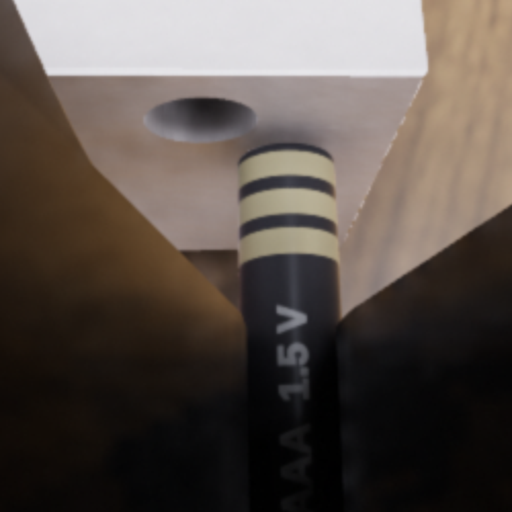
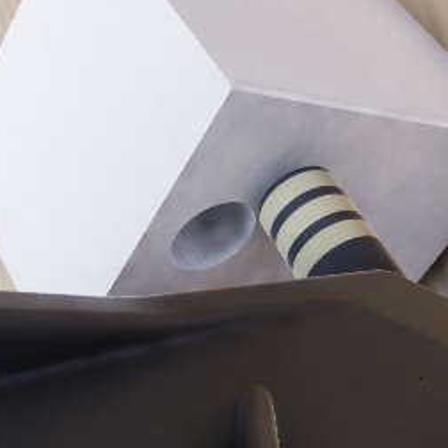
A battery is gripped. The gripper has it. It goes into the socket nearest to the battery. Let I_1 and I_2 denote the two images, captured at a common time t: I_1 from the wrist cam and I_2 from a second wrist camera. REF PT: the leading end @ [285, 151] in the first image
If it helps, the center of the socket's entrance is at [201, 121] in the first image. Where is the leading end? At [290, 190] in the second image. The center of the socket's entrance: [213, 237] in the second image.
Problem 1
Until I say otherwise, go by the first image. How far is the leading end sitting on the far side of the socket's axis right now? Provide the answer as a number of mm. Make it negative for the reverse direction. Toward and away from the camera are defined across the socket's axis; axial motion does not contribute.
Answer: 6
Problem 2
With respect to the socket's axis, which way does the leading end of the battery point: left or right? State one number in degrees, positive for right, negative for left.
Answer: 1.0
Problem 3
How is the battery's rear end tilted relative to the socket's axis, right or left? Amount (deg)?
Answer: Left, 1.0°
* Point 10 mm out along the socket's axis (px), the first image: [202, 216]
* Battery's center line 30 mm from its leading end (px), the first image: [294, 442]
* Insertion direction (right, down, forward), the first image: [-0.06, -0.93, 0.37]
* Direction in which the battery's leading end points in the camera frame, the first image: [-0.05, -0.92, 0.39]
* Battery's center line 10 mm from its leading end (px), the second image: [331, 250]
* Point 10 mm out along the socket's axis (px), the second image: [253, 297]
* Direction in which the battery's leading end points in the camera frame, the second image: [-0.47, -0.70, 0.54]
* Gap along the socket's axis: 1 mm
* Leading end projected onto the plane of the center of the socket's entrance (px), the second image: [285, 184]
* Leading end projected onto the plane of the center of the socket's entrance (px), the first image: [285, 142]
